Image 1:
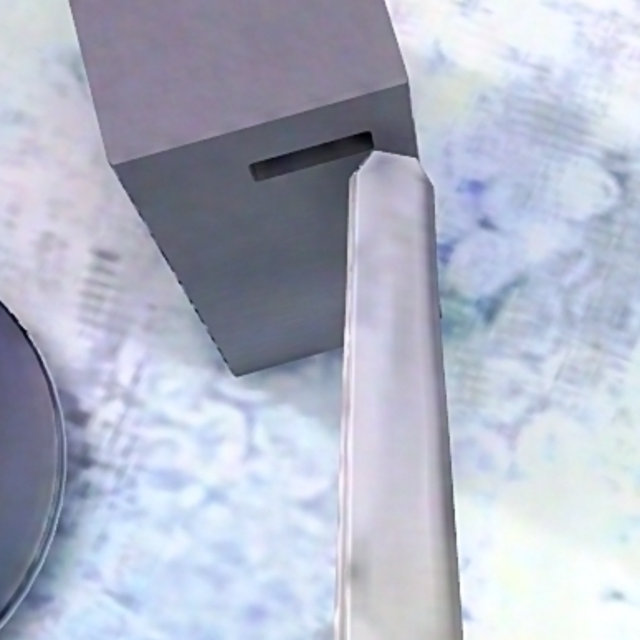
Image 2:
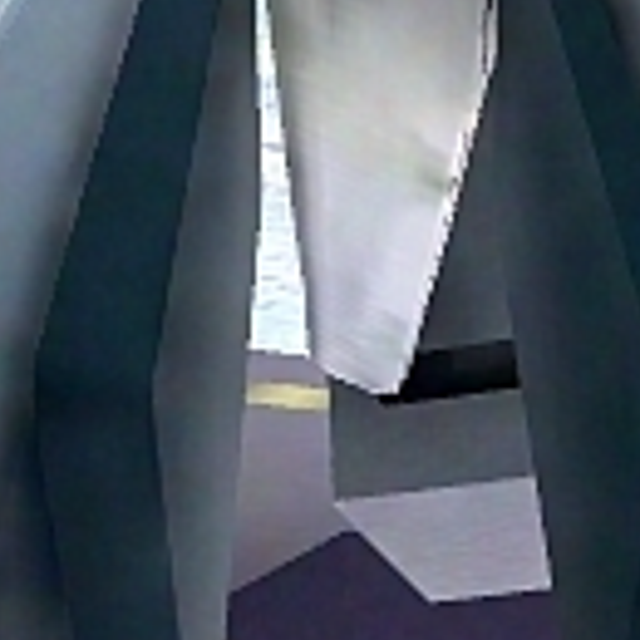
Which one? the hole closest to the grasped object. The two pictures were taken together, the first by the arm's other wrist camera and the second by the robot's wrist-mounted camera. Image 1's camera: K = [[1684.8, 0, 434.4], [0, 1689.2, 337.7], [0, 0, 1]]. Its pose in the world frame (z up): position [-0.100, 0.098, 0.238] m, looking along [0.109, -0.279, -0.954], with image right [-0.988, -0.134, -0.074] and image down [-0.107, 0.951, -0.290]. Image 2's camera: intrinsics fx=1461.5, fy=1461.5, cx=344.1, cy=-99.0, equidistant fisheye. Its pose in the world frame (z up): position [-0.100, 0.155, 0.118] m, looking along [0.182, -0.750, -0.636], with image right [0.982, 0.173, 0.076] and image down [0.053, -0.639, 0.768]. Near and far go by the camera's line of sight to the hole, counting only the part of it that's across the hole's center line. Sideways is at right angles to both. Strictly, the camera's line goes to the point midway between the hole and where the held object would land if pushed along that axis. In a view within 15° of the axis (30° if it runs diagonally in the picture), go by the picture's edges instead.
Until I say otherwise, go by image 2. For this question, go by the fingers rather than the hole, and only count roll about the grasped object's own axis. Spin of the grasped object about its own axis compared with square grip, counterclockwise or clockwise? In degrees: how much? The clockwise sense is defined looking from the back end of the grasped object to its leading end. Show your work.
Across its leading end, its midline runs from (320, 356) to (392, 389)
Square in the fingers, that would run from (316, 372) to (396, 372)
So it's rolled about 26° clockwise
Final answer: Clockwise, 26 degrees

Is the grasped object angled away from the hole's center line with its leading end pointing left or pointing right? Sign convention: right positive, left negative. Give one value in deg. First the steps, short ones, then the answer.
Leading end at (356, 372)
50 mm back along its center line: (373, 104)
If it were straight, that would be at (180, 111)
The difference has a component of 170.0 px right
At about 15.59 px/mm, that's 170.0 / 15.59 = 10.9 mm
Its back end leans asin(10.9 / 50) = 13° that way, so its leading end points left
Final answer: -13

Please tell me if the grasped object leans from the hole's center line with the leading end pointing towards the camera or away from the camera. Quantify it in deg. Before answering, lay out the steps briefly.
Leading end at (356, 372)
50 mm back along its center line: (373, 104)
If it were straight, that would be at (180, 111)
The difference has a component of 77.9 px towards the camera
At about 12.88 px/mm, that's 77.9 / 12.88 = 6.0 mm
Its back end leans asin(6.0 / 50) = 7° that way, so its leading end points away from the camera
Final answer: Away, 7 degrees

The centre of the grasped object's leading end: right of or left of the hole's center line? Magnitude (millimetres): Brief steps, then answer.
Leading end at (356, 372), hole at (449, 372)
Gap along the axis ≈ 2.6 mm
Pushed straight in, it lands at (362, 381)
Its miss has a component of 78.7 px left
Scale that way ≈ 10.58 px/mm
Offset = 78.7 / 10.58 = 7.4 mm
Final answer: Left, 7.4 mm

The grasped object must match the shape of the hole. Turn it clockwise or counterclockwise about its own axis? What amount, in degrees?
Counterclockwise, 29 degrees

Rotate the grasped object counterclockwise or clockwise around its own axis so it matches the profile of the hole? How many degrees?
Counterclockwise, 29 degrees
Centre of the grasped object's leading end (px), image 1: (391, 158)
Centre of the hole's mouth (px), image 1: (311, 156)
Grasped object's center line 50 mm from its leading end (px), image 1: (399, 615)
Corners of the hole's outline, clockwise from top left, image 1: (247, 164), (371, 129), (374, 148), (254, 182)
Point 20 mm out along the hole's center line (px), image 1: (359, 323)
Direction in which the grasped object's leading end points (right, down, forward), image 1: [-0.02, -0.95, 0.32]
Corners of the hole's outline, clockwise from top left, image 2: (375, 358), (519, 337), (525, 386), (378, 407)
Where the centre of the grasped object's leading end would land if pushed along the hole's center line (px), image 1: (385, 137)

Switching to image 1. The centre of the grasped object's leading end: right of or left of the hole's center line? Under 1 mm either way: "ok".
Right

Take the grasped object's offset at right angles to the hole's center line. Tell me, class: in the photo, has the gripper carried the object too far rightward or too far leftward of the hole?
It has carried it too far rightward.
